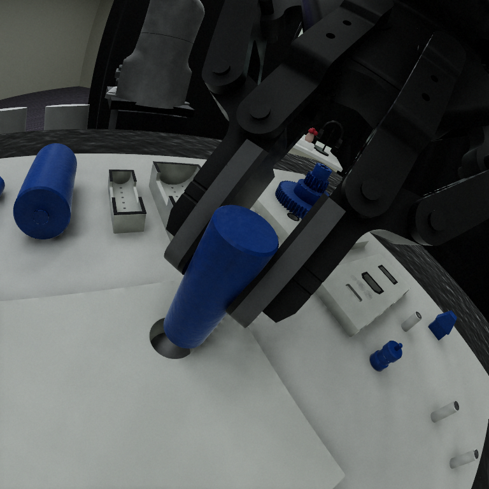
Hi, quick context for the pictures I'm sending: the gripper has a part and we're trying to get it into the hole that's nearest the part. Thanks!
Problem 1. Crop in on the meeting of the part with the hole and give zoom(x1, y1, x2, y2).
zoom(30, 160, 280, 410)
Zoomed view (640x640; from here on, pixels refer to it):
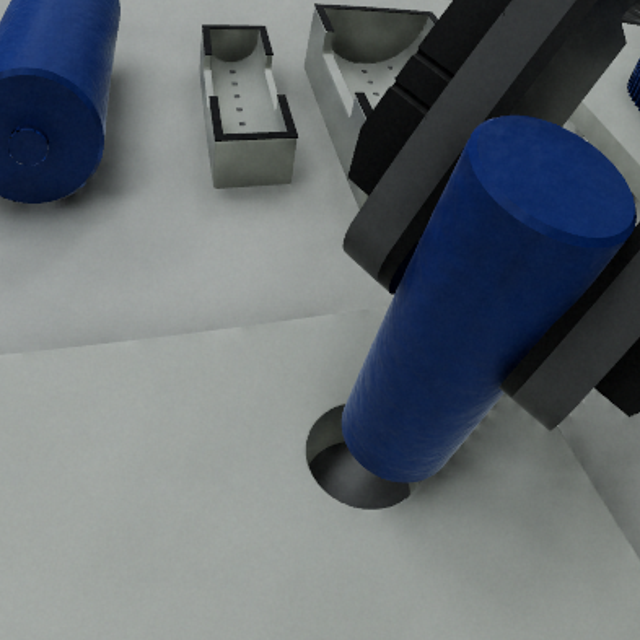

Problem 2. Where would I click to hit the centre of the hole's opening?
[366, 453]

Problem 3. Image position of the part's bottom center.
[397, 431]

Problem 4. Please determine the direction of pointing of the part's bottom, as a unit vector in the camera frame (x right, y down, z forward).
[-0.45, 0.68, 0.58]

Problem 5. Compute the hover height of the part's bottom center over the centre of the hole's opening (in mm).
3.8 mm

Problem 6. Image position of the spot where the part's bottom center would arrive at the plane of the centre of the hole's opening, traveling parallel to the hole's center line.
[392, 443]

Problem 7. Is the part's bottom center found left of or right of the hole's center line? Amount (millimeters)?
right, 3.2 mm

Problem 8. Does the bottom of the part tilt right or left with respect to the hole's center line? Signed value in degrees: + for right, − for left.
-6

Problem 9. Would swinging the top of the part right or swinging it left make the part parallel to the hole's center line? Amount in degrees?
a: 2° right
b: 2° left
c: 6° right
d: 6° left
d

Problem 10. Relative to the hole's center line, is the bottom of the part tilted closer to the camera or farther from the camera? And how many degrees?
farther, 1°

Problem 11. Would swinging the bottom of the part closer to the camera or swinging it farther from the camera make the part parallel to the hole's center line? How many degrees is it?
closer, 1°

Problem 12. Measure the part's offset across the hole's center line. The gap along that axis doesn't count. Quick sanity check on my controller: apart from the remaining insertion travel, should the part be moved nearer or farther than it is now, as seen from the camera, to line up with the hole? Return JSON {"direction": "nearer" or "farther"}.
{"direction": "nearer"}

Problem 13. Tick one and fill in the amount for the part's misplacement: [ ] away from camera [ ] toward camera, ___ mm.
Away from camera, 2.8 mm
